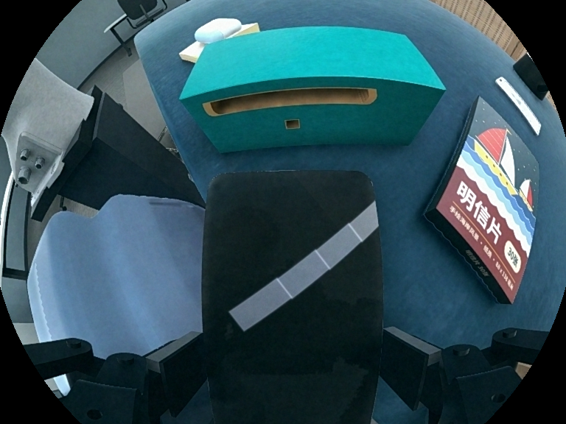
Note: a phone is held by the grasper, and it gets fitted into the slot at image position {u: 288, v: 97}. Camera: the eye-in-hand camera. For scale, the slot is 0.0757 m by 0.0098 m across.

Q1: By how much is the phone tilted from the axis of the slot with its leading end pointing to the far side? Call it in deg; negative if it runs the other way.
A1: 1.2

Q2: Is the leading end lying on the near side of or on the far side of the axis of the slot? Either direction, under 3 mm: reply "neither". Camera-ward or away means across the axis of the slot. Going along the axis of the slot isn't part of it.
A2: far side

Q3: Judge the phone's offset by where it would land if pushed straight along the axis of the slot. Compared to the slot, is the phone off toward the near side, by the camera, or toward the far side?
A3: Toward the far side, 15 mm.

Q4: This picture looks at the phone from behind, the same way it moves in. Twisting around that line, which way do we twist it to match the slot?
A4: Counterclockwise.

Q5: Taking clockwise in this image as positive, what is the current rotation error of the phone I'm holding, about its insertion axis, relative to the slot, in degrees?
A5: +6.0°
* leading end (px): [290, 172]
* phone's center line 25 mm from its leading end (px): [292, 228]
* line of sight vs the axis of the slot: 42.4 degrees
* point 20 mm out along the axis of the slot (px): [289, 130]
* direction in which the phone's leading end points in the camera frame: [-0.01, -0.96, 0.28]
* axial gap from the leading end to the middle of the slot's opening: 32 mm
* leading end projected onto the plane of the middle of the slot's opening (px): [289, 118]
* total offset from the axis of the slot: 15 mm
